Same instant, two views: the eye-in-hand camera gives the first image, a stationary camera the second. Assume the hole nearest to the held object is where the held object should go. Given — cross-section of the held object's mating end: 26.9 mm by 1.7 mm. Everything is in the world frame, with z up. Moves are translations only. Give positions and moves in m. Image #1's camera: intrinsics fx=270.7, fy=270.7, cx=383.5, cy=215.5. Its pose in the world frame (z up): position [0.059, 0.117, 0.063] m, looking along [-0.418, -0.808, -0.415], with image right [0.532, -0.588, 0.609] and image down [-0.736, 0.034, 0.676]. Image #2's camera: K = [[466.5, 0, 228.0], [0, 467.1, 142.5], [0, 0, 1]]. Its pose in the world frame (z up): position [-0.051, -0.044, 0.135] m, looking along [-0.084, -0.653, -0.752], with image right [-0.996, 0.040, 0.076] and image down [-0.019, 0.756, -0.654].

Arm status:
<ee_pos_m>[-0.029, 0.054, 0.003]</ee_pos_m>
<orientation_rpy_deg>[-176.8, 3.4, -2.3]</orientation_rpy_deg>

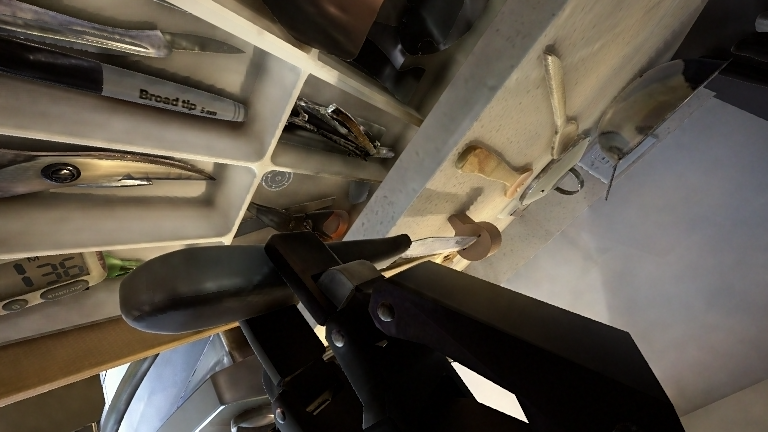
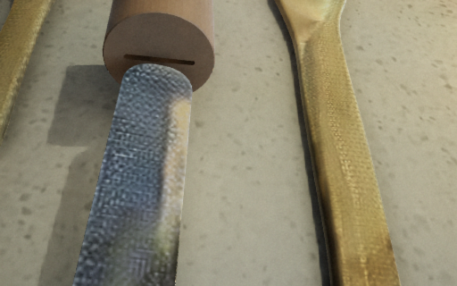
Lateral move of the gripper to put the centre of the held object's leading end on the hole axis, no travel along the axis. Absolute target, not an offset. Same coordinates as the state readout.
[-0.029, 0.054, 0.003]

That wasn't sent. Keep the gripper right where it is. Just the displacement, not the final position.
[0.000, 0.000, 0.000]
